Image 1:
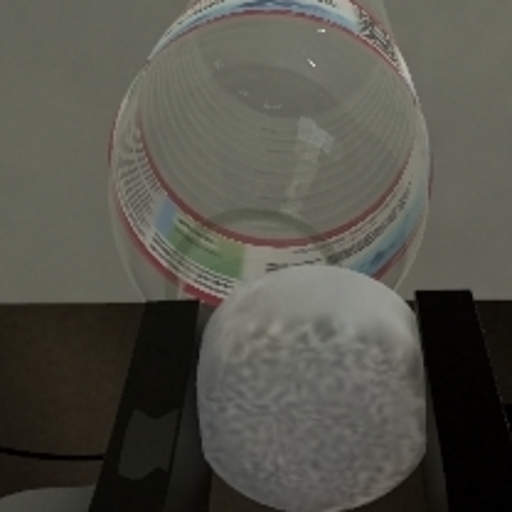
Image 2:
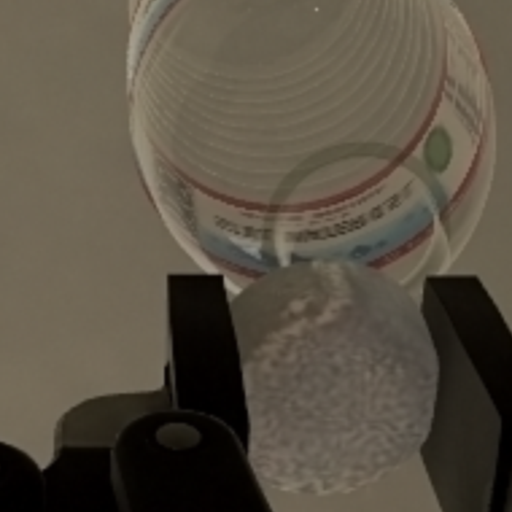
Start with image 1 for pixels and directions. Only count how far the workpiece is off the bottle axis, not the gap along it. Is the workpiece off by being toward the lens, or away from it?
Toward the lens, 6 mm.

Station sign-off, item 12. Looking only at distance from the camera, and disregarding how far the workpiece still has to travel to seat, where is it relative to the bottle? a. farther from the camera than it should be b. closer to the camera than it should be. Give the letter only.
b

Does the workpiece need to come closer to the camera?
No.

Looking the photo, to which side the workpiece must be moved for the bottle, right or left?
Left

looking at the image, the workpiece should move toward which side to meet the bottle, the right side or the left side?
the left side
